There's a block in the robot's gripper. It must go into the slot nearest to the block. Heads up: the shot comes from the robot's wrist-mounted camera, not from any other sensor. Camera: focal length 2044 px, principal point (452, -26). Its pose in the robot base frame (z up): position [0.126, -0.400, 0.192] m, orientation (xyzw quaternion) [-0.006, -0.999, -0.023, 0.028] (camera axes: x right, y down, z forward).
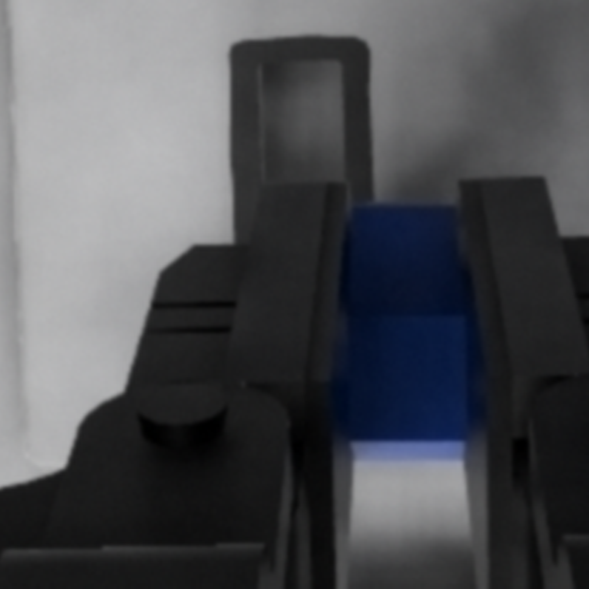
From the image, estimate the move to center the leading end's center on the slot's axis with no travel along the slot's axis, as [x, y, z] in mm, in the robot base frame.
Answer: [8.6, -11.2, 0.0]

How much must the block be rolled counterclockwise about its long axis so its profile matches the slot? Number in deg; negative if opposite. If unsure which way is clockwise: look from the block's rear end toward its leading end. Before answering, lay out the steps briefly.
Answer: Across its leading end, its midline runs from (366, 304) to (441, 303)
Matched to the slot, that would run from (366, 304) to (441, 302)
So it's rolled about 1° clockwise
=> 1

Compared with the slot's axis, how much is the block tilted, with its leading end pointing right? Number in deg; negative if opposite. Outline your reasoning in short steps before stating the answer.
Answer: Leading end at (404, 303)
20 mm back along its center line: (406, 359)
If it were straight, that would be at (412, 358)
The difference has a component of 6.2 px left
At about 13.13 px/mm, that's 6.2 / 13.13 = 0.5 mm
Its rear end leans asin(0.5 / 20) = 1° that way, so its leading end points right
=> 1

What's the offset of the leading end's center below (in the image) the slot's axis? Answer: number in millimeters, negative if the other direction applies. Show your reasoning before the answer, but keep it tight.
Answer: Leading end at (404, 303), slot at (302, 172)
Gap along the axis ≈ 2.5 mm
Pushed straight in, it lands at (403, 297)
Its miss has a component of 126.4 px down in the image
Scale that way ≈ 11.43 px/mm
Offset = 126.4 / 11.43 = 11.1 mm
=> 11.1

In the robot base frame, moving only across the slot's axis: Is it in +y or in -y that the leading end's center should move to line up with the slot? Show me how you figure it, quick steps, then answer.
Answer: Move right ≈ -8.7 mm, along [-1.00, 0.01, 0.00]
Move down in the image ≈ -11.1 mm, along [0.01, 1.00, 0.00]
y: -8.7 × 0.01 + -11.1 × 1.0 = -11.2 mm
=> -y

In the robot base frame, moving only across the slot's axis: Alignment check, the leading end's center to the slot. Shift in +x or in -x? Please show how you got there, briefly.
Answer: Move right ≈ -8.7 mm, along [-1.00, 0.01, 0.00]
Move down in the image ≈ -11.1 mm, along [0.01, 1.00, 0.00]
x: -8.7 × -1.0 + -11.1 × 0.01 = 8.6 mm
=> +x

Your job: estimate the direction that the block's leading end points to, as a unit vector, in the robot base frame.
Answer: [-0.02, 0.00, -1.00]

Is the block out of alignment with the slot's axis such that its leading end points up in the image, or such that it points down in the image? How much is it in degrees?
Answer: 0 deg

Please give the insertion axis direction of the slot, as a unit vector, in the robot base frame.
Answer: [0.00, 0.00, -1.00]

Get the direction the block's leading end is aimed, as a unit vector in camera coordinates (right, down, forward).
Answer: [-0.03, -0.05, 1.00]

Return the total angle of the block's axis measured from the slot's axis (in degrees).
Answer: 1
